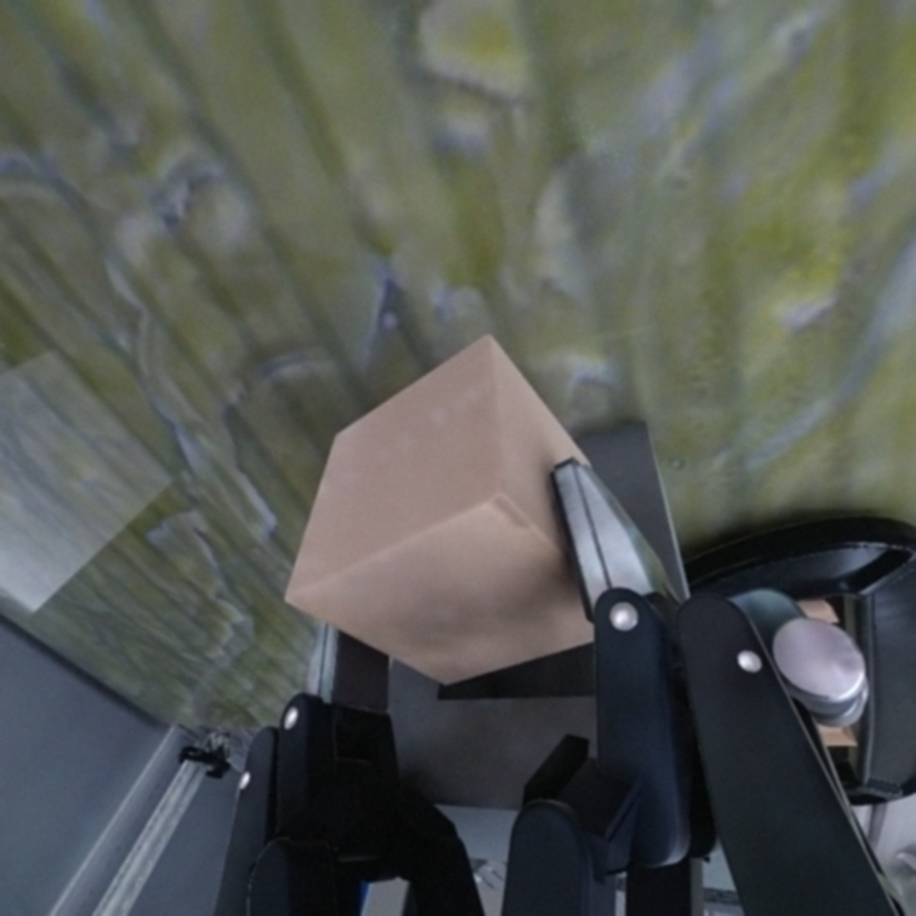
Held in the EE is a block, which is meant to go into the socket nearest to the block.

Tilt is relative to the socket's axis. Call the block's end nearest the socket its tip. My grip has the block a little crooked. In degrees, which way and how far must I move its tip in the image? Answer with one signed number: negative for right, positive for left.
14.2°
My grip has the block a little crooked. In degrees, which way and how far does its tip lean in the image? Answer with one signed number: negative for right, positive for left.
-14.2°
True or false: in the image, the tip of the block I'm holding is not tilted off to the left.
True
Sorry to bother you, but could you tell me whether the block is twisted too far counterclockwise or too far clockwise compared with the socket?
Counterclockwise
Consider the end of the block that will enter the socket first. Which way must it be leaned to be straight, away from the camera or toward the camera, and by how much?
Toward the camera, 4.4°
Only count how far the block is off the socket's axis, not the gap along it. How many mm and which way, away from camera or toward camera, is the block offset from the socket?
3.2 mm away from the camera.
